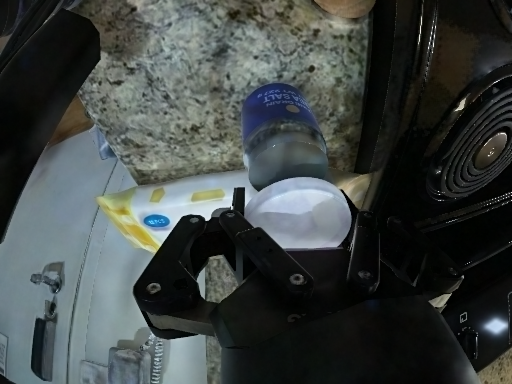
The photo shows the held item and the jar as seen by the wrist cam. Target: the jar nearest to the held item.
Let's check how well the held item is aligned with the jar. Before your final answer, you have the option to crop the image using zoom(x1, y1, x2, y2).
zoom(140, 100, 340, 300)
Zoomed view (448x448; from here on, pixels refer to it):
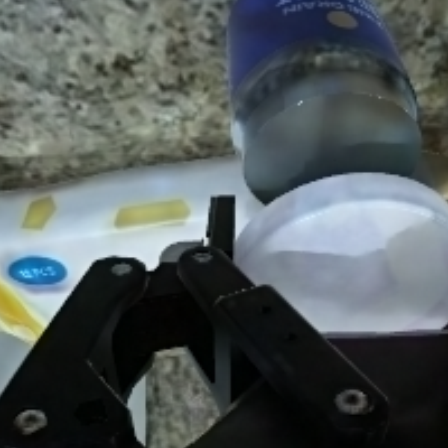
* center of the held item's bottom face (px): (348, 269)
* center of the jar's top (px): (334, 163)
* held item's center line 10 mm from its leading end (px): (353, 297)
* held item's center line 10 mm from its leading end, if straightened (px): (354, 301)
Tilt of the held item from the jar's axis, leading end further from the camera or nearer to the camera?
further
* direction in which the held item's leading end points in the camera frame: [-0.02, -0.63, 0.77]
